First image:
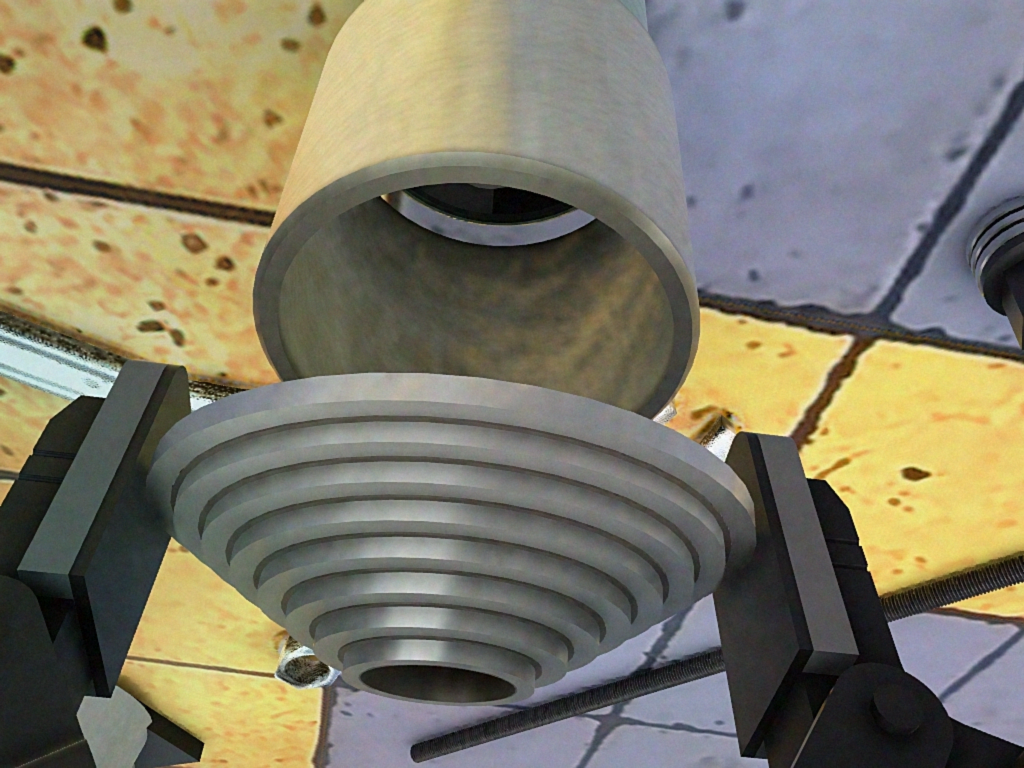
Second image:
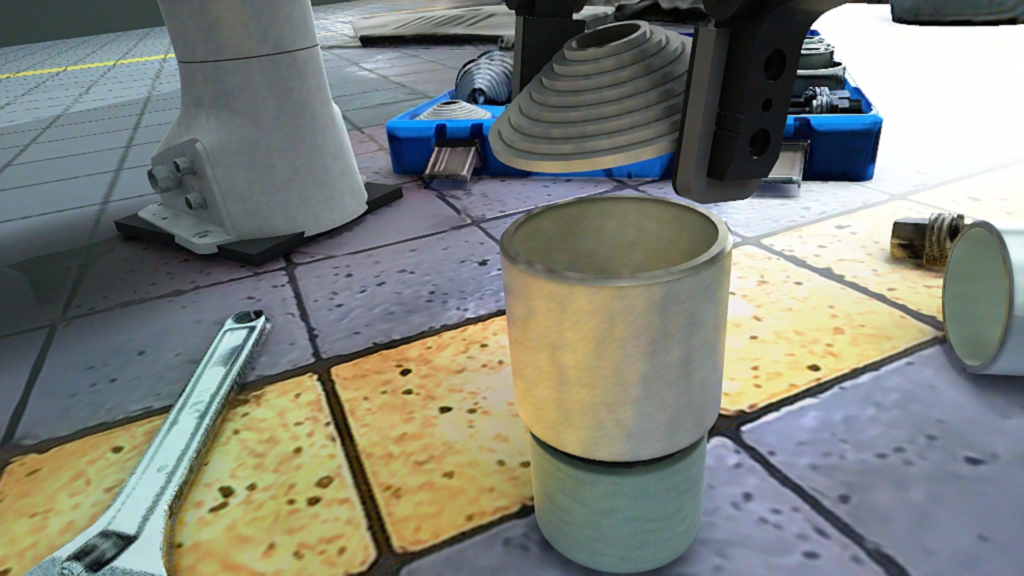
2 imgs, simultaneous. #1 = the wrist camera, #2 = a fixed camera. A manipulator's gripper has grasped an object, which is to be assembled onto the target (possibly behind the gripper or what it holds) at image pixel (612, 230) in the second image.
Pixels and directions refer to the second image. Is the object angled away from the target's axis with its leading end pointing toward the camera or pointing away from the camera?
Away
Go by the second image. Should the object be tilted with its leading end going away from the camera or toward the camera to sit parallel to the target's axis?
Toward
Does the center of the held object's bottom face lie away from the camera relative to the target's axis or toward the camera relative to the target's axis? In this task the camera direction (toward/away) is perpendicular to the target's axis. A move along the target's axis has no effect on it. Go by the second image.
Away
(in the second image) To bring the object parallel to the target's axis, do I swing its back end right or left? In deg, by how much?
Right, 10°
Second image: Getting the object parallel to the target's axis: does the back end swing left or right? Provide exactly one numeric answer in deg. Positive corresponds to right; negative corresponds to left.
10
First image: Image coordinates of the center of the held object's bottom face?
(454, 518)
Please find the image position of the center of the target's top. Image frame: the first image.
(475, 345)
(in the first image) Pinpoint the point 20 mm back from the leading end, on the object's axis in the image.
(438, 676)
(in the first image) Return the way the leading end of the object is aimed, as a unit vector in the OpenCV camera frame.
[0.06, -0.87, 0.50]
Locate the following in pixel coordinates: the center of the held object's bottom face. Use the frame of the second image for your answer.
(620, 111)
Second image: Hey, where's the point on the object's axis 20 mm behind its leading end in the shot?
(606, 39)
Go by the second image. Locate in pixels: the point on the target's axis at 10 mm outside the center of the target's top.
(612, 199)
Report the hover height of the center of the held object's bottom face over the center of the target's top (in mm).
35 mm
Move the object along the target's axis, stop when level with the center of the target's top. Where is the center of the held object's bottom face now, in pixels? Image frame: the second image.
(621, 227)
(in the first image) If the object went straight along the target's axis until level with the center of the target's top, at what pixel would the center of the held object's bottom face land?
(473, 328)
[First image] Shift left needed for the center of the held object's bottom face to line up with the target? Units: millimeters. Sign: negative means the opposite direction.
-1
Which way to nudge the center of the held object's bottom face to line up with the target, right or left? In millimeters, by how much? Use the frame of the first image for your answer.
Right, 1 mm
